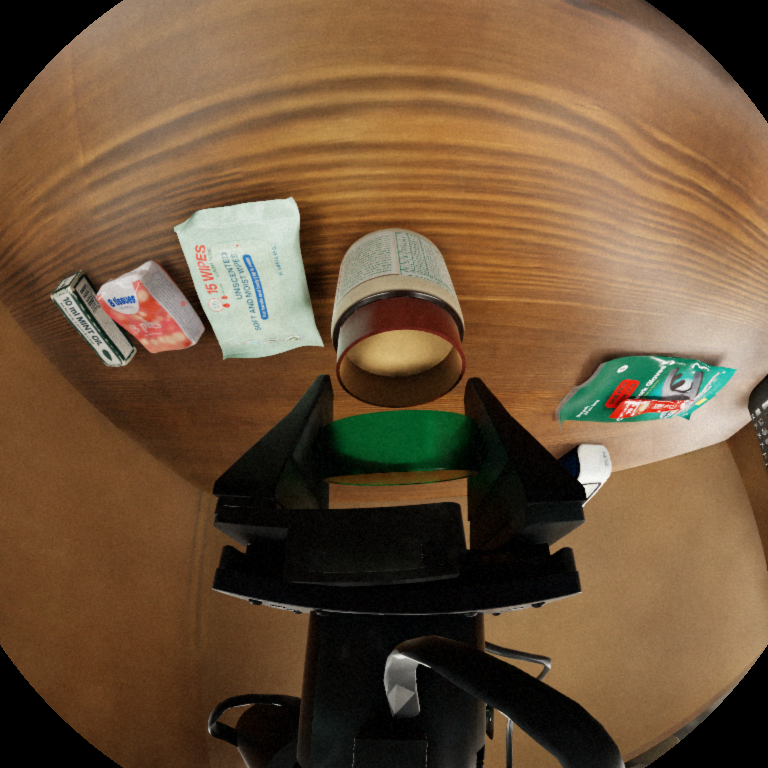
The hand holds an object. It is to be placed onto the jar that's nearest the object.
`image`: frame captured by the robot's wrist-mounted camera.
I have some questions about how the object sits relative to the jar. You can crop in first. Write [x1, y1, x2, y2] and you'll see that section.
[290, 260, 540, 510]
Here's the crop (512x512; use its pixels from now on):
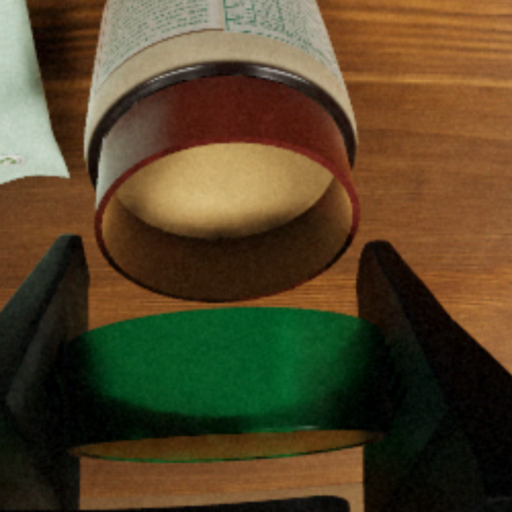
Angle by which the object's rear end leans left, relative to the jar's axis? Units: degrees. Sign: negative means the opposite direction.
+1.1
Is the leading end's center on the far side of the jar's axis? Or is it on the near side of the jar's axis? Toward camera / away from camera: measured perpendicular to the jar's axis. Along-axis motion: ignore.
Far side
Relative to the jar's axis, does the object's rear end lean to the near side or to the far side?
Far side
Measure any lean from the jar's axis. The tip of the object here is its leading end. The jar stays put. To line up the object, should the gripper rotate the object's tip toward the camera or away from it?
Rotate the tip 13.6° away from the camera.
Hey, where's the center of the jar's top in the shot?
[228, 233]
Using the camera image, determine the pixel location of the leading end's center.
[224, 354]
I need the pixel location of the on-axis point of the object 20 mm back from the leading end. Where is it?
[228, 448]
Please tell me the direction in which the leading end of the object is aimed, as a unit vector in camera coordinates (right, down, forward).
[-0.03, -0.93, 0.38]
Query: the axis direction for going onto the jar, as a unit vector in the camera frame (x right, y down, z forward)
[-0.03, -0.81, 0.58]
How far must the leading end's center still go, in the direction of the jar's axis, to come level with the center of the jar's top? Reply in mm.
25 mm
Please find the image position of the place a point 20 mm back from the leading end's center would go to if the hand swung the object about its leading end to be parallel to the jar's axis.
[230, 443]
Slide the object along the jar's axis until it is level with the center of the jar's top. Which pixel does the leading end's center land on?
[217, 256]
